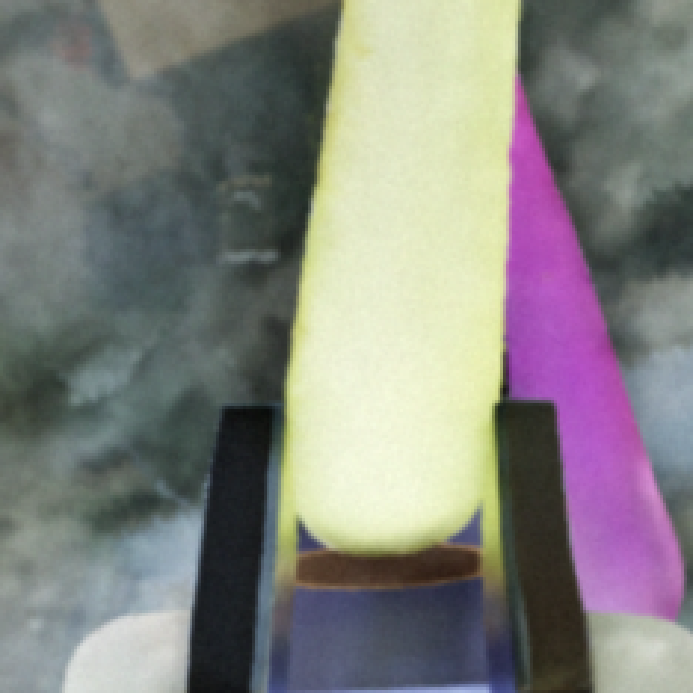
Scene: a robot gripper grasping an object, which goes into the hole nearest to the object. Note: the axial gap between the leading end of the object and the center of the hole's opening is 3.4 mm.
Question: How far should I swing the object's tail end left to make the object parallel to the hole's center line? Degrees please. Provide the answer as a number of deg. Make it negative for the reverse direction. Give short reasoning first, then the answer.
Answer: Leading end at [385, 551]
50 mm back along its center line: [401, 229]
If it were straight, that would be at [411, 255]
The difference has a component of 11.8 px left
At about 11.1 px/mm, that's 11.8 / 11.1 = 1.1 mm
Its tail end leans asin(1.1 / 50) = 1° that way, so its leading end points right
Answer: -1
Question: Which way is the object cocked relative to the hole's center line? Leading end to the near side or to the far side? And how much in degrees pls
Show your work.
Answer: Leading end at [385, 551]
50 mm back along its center line: [401, 229]
If it were straight, that would be at [411, 255]
The difference has a component of 26.7 px to the far side
At about 8.04 px/mm, that's 26.7 / 8.04 = 3.3 mm
Its tail end leans asin(3.3 / 50) = 4° that way, so its leading end points to the near side
Answer: 4 degrees to the near side
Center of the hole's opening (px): [385, 565]
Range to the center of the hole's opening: 16.8 cm
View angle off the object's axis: 36 degrees
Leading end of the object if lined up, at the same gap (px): [387, 551]
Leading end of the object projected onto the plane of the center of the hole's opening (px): [383, 566]
